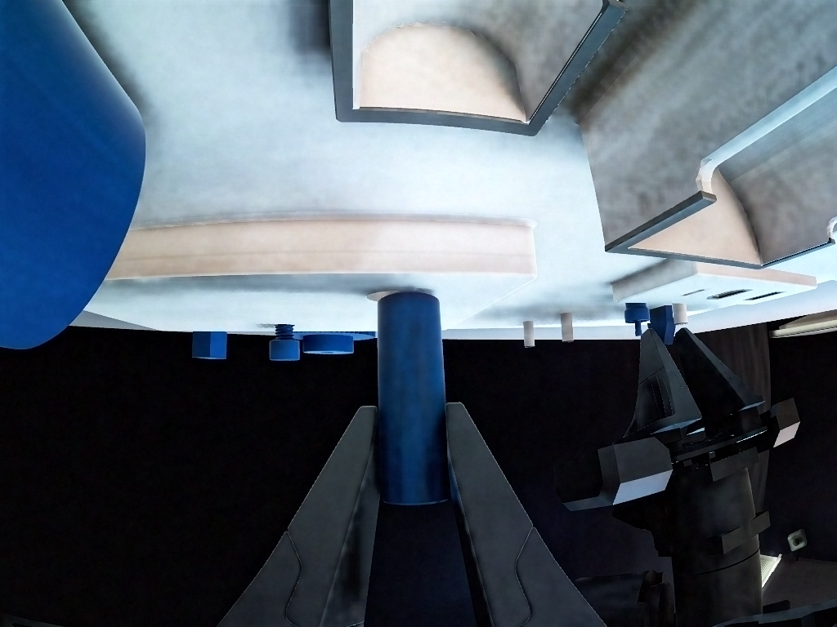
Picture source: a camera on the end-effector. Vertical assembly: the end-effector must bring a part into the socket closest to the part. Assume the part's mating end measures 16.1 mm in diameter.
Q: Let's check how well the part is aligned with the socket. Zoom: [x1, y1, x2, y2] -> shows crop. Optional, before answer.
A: [200, 250, 570, 620]
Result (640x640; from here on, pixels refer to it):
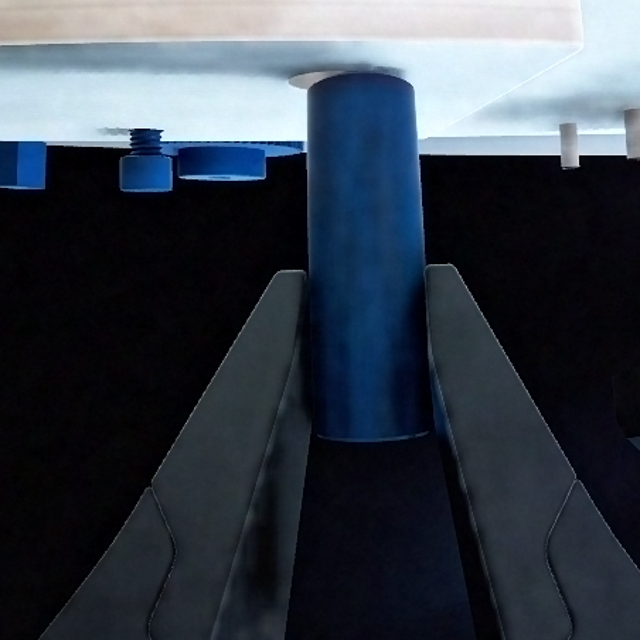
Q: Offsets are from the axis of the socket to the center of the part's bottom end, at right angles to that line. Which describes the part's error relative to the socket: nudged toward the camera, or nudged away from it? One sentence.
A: It's nudged toward the camera.
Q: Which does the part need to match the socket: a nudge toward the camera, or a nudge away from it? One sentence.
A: It needs a nudge away from the camera.
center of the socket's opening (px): (341, 82)
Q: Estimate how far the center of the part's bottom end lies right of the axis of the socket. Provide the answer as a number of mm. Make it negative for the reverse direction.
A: 2.8
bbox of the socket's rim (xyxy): [288, 71, 395, 92]
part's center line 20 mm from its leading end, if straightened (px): (363, 225)
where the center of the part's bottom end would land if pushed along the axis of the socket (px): (360, 75)
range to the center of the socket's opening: 10.3 cm
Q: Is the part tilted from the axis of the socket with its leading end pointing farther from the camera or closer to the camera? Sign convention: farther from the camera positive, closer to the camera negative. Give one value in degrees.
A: 11
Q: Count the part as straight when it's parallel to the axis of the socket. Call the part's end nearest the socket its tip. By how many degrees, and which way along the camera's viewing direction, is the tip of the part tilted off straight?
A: 11° away from the camera
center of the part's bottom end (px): (360, 91)
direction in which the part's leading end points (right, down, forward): [-0.04, -0.94, 0.34]
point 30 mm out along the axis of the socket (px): (346, 274)
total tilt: 11°
